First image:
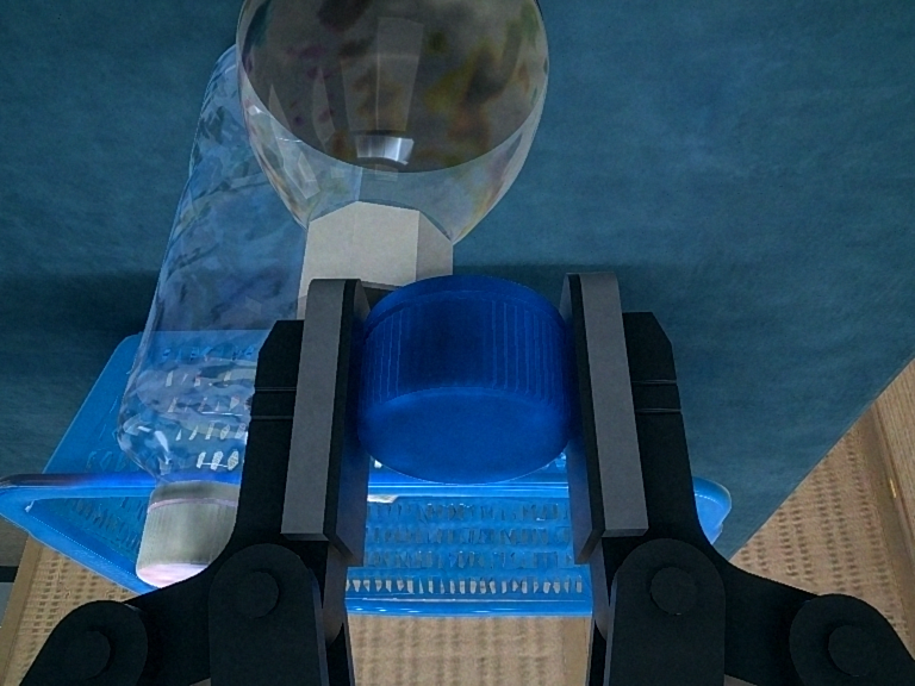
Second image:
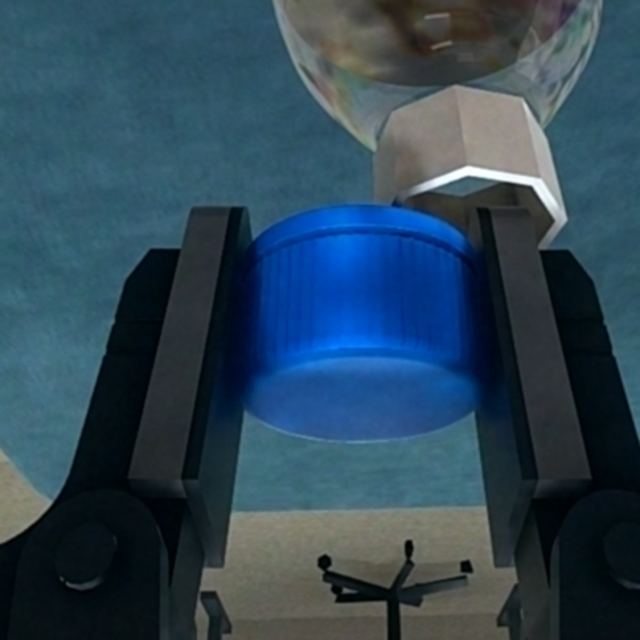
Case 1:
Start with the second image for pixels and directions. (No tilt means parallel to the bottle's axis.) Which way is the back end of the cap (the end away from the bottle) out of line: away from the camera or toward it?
Away from the camera

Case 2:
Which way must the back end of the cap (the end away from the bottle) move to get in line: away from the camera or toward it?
Toward it

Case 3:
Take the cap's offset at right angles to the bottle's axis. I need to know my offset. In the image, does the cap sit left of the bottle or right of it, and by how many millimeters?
Left of it, 15.0 mm

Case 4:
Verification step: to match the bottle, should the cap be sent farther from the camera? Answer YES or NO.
NO

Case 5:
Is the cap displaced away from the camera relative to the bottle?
Yes

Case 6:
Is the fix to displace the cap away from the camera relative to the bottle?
No
